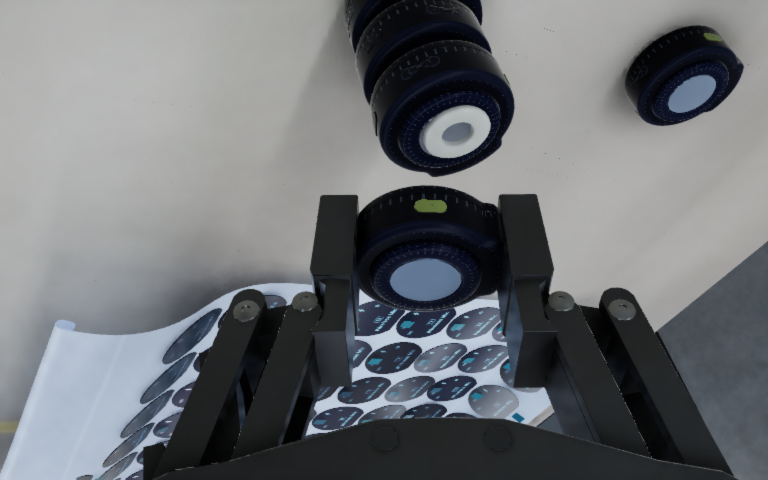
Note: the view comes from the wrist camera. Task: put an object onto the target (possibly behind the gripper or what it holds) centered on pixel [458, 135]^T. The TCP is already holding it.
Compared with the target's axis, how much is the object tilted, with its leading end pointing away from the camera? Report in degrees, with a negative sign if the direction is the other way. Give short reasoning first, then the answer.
Leading end at (428, 232)
10 mm back along its center line: (430, 272)
If it were straight, that would be at (442, 272)
The difference has a component of 3.1 px closer to the camera
At about 2.64 px/mm, that's 3.1 / 2.64 = 1.2 mm
Its back end leans asin(1.2 / 10) = 7° that way, so its leading end points farther from the camera
=> 7

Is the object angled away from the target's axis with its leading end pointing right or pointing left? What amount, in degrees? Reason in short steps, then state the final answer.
Leading end at (428, 232)
10 mm back along its center line: (430, 272)
If it were straight, that would be at (442, 272)
The difference has a component of 11.2 px left
At about 5.09 px/mm, that's 11.2 / 5.09 = 2.2 mm
Its back end leans asin(2.2 / 10) = 13° that way, so its leading end points right
=> right, 13°

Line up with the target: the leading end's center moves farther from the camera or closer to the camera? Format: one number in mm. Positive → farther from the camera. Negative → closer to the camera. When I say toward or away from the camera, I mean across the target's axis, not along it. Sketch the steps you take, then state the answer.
Leading end at (428, 232), target at (458, 135)
Gap along the axis ≈ 14.4 mm
Pushed straight on, it lands at (410, 180)
Its miss has a component of 24.8 px farther from the camera
Scale that way ≈ 3.02 px/mm
Offset = 24.8 / 3.02 = 8.2 mm
=> -8.2
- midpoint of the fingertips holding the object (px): (428, 236)
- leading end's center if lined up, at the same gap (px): (479, 188)
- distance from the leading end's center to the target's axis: 15.0 mm
